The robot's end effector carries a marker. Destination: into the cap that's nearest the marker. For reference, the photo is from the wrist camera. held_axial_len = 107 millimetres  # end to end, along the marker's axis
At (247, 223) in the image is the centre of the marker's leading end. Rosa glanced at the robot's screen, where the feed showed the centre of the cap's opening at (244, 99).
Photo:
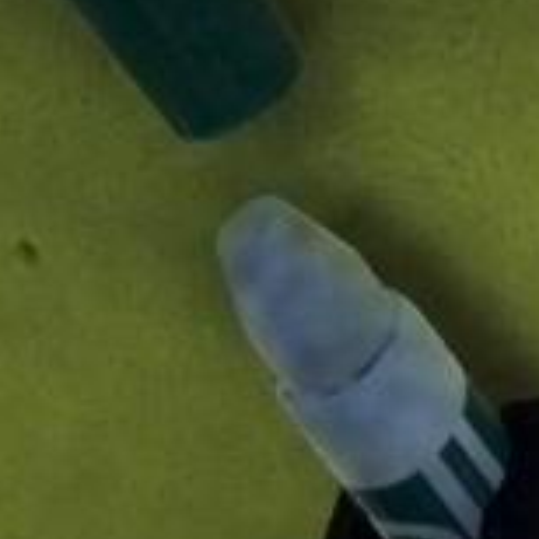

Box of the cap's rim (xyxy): [188, 58, 301, 141]
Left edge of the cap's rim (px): (188, 138)
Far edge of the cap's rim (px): (232, 85)
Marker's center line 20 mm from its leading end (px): (353, 363)
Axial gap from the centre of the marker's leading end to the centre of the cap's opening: 8.5 mm
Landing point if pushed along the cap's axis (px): (201, 157)
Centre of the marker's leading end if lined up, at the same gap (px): (286, 160)

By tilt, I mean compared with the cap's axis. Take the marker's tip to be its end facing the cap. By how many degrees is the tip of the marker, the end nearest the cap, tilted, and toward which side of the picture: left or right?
1.9° to the left

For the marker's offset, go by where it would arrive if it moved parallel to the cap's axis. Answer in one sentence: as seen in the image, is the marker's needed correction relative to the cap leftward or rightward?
Its needed correction is rightward.

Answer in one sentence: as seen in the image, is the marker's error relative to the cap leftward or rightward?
Its error is leftward.

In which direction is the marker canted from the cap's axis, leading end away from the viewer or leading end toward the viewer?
Toward

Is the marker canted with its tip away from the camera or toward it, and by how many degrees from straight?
Tip toward the camera, 3.0°

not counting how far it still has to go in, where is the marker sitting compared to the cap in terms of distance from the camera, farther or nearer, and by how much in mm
nearer, 8.0 mm

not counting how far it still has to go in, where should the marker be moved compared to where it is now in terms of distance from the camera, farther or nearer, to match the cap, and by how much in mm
farther, 8.0 mm
